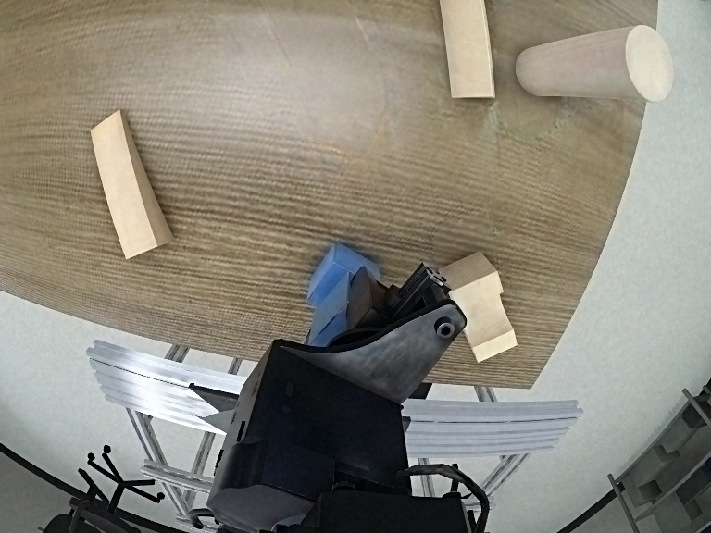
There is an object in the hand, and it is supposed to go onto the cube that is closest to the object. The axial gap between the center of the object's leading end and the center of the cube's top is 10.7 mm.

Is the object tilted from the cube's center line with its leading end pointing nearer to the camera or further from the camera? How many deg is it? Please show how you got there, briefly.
Leading end at [353, 307]
10 mm back along its center line: [353, 317]
If it were straight, that would be at [353, 318]
The difference has a component of 0.4 px nearer to the camera
At about 1.69 px/mm, that's 0.4 / 1.69 = 0.2 mm
Its rear end leans asin(0.2 / 10) = 1° that way, so its leading end points further from the camera
Answer: Further, 1 degree

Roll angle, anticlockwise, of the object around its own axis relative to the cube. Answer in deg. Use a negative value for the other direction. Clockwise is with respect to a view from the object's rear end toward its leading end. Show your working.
Across its leading end, its midline runs from [330, 291] to [375, 321]
Matched to the cube, that would run from [328, 293] to [377, 319]
So it's rolled about 6° clockwise
Answer: -6
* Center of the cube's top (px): [343, 295]
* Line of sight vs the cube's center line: 31 degrees
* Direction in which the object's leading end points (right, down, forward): [0.00, -0.42, 0.91]
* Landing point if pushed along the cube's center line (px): [353, 296]
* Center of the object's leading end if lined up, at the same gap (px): [343, 306]
